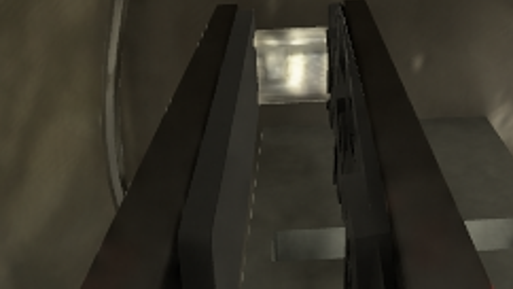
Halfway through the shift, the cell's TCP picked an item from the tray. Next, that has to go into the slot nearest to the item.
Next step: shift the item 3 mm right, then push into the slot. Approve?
No. Tilt the item's back end 7 deg farther from the camera, pivoting on its leading end. Then make that move, and slide it straight in.

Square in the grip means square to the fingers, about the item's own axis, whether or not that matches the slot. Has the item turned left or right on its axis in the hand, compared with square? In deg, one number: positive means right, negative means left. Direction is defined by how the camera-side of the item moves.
1
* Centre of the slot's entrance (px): x=320, y=243
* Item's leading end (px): x=294, y=97
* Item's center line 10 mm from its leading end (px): x=292, y=48
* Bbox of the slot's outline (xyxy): [271, 226, 371, 261]
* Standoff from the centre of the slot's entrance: 30 mm
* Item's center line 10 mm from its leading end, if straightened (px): x=291, y=45
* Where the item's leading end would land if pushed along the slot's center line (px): x=303, y=246
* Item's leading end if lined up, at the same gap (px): x=312, y=94
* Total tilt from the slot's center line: 7 deg
